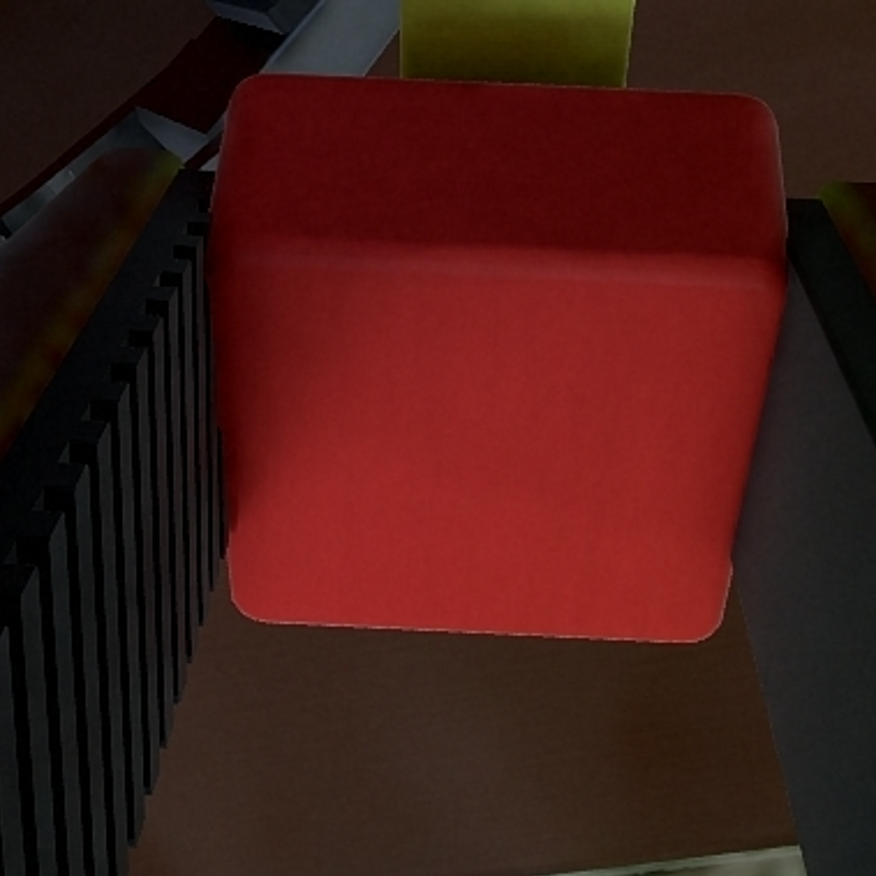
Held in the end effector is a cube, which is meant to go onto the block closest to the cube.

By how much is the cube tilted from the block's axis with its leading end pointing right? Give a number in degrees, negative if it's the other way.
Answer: -1
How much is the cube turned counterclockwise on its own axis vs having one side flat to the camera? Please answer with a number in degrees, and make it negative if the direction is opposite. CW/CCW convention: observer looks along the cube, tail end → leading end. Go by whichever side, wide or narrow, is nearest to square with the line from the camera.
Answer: -1
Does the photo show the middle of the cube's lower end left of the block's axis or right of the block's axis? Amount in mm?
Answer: 0.4 mm left
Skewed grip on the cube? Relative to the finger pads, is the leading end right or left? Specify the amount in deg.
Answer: 0°
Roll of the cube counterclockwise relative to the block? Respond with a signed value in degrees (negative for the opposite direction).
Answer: 0
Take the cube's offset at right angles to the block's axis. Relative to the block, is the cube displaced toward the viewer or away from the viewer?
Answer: Away from the viewer
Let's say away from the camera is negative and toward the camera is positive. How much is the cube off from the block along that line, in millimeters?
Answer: -2.5 mm
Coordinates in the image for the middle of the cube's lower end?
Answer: (492, 286)
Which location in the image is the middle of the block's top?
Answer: (506, 182)
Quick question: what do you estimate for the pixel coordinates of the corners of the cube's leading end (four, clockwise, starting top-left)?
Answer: (228, 60), (782, 84), (708, 471), (256, 450)
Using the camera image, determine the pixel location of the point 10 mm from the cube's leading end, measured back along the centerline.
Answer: (487, 404)
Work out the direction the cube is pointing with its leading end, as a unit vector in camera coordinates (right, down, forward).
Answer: [0.05, -0.79, 0.62]
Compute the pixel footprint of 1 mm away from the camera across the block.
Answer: 13.5
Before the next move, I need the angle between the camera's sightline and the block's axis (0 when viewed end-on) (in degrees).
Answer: 37
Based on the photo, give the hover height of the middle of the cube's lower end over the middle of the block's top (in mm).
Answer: 6.7
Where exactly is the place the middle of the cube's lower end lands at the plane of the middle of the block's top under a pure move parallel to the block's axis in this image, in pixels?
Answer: (497, 215)
